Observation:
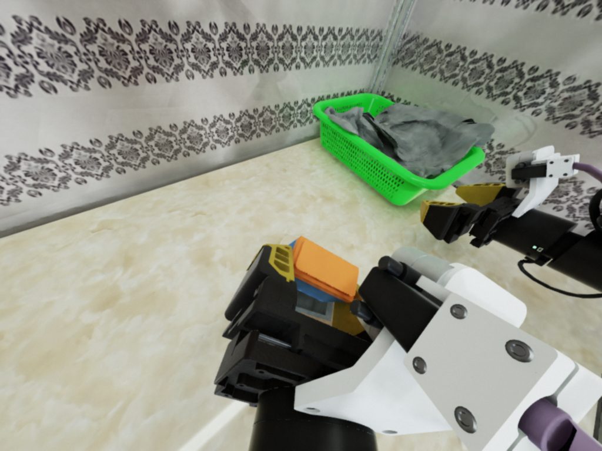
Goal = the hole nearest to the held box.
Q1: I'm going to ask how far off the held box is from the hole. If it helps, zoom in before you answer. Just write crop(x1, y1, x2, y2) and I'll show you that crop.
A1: crop(230, 170, 380, 320)
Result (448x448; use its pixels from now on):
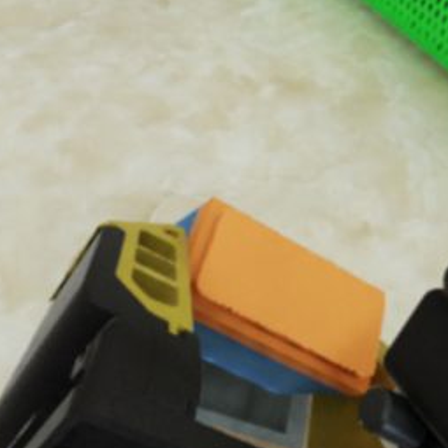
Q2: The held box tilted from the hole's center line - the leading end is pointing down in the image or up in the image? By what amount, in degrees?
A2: down, 1°
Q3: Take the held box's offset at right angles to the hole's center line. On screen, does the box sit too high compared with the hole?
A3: Yes
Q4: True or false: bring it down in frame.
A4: True
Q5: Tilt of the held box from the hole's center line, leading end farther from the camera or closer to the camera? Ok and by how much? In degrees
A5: 0°
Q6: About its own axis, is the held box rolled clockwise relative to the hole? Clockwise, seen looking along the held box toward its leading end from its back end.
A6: yes
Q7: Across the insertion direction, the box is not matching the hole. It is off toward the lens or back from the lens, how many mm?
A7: Back from the lens, 2.8 mm.
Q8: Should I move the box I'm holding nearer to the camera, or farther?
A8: I should move it nearer.
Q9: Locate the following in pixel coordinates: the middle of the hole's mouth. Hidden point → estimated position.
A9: (214, 353)
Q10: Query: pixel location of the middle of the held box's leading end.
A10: (216, 315)
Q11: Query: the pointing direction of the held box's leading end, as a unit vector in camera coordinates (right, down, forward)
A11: [-0.43, 0.36, 0.83]
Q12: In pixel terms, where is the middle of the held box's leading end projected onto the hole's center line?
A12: (216, 353)
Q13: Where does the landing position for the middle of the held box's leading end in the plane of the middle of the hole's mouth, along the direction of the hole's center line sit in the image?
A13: (215, 315)
